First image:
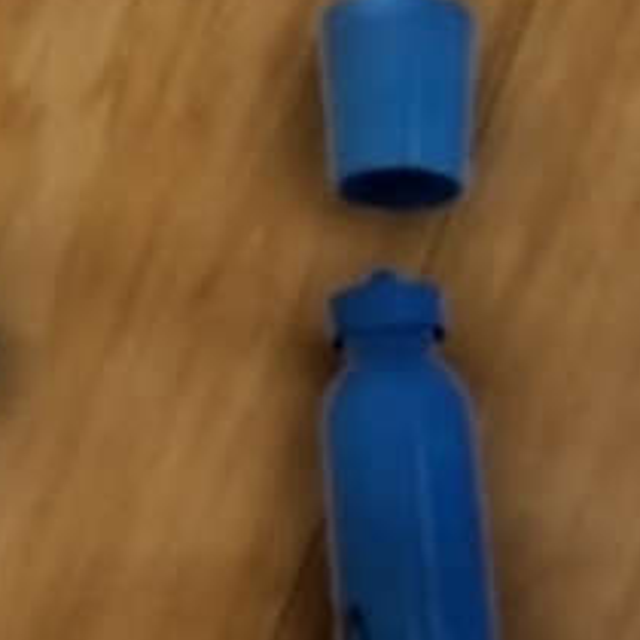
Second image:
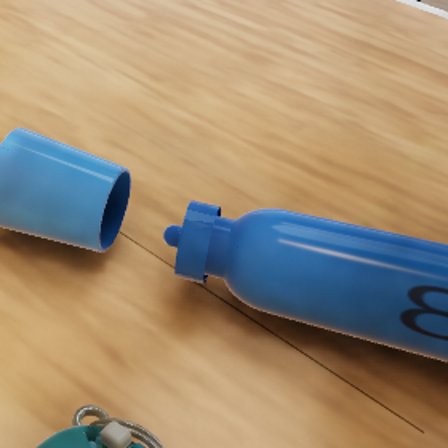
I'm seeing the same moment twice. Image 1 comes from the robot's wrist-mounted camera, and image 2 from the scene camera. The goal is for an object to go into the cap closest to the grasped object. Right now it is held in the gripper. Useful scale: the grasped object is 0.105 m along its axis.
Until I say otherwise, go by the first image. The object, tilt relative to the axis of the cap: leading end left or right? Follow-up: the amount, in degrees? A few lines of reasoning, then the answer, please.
Leading end at [381, 268]
30 mm back along its center line: [408, 531]
If it were straight, that would be at [379, 532]
The difference has a component of 28.5 px right
At about 9.18 px/mm, that's 28.5 / 9.18 = 3.1 mm
Its back end leans asin(3.1 / 30) = 6° that way, so its leading end points left
Answer: Left, 6°
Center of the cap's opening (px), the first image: [399, 189]
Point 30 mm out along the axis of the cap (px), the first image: [399, 447]
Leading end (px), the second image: [163, 233]
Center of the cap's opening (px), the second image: [115, 210]
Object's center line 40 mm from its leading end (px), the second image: [415, 294]
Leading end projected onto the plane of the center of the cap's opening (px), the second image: [110, 216]
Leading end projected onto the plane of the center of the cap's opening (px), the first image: [381, 188]
